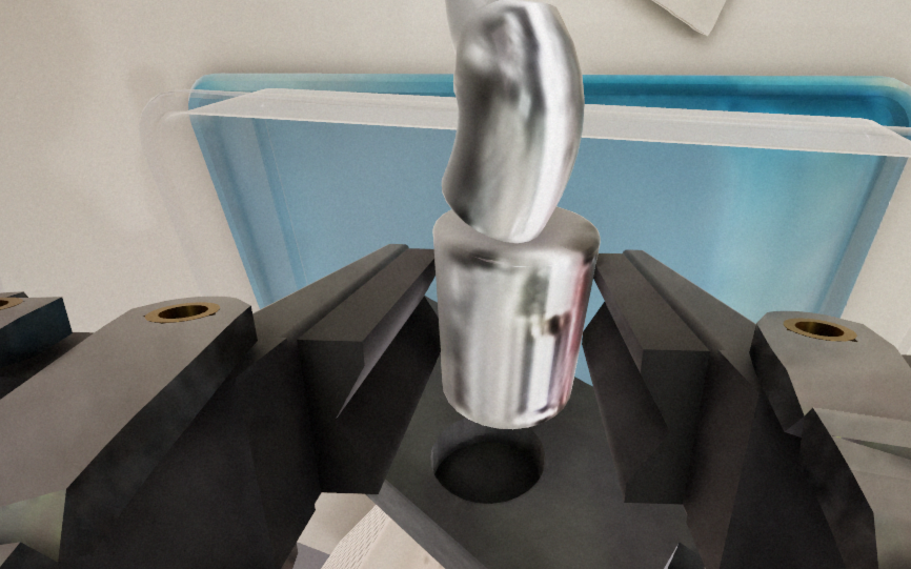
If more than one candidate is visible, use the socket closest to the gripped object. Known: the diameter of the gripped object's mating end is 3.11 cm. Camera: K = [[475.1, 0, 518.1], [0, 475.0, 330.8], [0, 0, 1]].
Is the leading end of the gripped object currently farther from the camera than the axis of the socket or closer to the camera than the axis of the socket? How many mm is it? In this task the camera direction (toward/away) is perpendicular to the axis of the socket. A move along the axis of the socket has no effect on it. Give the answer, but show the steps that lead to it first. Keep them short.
Leading end at (507, 383), socket at (488, 454)
Gap along the axis ≈ 32.3 mm
Pushed straight in, it lands at (501, 470)
Its miss has a component of 15.2 px closer to the camera
Scale that way ≈ 2.79 px/mm
Offset = 15.2 / 2.79 = 5.4 mm
Final answer: closer, 5.4 mm

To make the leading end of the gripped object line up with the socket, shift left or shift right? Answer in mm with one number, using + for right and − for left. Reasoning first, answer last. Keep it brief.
Leading end at (507, 383), socket at (488, 454)
Gap along the axis ≈ 32.3 mm
Pushed straight in, it lands at (501, 470)
Its miss has a component of 13.6 px right
Scale that way ≈ 3.51 px/mm
Offset = 13.6 / 3.51 = 3.9 mm
Final answer: -3.9
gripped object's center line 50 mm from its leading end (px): (521, 175)
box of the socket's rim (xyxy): [431, 414, 545, 503]
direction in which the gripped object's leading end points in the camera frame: [-0.06, 0.82, 0.57]
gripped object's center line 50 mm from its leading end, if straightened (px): (521, 174)
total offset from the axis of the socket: 6.7 mm
